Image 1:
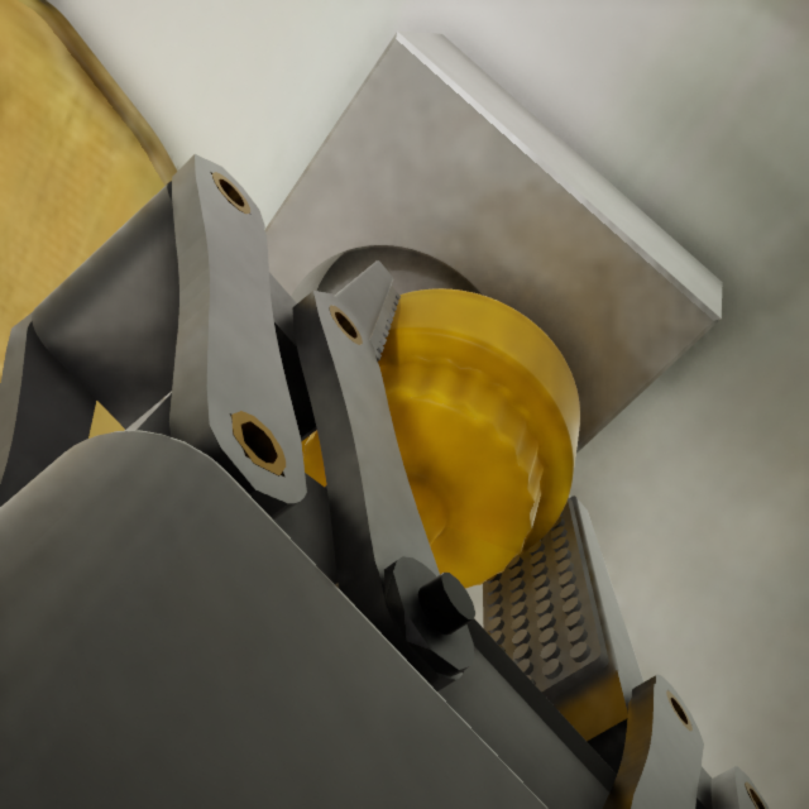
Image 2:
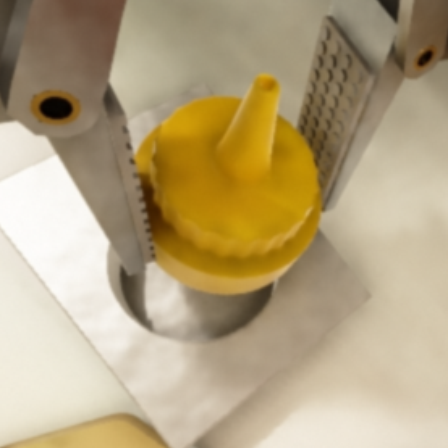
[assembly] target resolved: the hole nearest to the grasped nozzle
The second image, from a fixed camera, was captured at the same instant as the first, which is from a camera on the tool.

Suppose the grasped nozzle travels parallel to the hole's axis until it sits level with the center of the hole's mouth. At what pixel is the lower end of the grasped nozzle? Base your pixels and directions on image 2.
[225, 222]
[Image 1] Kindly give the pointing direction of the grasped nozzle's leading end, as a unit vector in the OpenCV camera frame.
[0.23, -0.47, 0.85]
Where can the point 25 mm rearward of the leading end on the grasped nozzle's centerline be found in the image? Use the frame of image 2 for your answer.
[237, 180]
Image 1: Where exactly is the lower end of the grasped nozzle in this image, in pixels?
[448, 409]
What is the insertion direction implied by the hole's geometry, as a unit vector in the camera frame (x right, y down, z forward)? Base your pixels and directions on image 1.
[0.33, -0.36, 0.88]
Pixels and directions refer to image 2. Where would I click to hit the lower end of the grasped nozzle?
[225, 216]
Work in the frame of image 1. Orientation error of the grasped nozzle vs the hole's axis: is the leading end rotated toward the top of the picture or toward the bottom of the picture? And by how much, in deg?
6° up
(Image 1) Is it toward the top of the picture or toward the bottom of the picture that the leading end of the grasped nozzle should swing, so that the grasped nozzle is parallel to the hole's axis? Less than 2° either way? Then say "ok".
Down
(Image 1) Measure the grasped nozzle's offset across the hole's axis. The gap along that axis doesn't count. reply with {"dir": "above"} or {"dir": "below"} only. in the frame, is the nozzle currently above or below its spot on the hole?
{"dir": "below"}
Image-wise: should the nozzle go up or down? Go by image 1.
Up
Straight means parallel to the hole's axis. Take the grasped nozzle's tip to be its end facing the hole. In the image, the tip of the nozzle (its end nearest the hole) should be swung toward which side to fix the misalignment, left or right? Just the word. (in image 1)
right
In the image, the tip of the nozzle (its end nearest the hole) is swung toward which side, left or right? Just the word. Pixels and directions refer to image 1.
left
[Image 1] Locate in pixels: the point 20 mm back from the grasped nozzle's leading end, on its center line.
[429, 459]
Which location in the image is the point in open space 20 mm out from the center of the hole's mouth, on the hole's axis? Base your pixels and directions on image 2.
[192, 242]
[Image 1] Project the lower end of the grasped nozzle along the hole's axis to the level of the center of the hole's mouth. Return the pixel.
[457, 398]
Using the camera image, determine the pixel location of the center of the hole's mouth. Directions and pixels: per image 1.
[390, 369]
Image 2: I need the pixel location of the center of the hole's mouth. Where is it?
[198, 259]
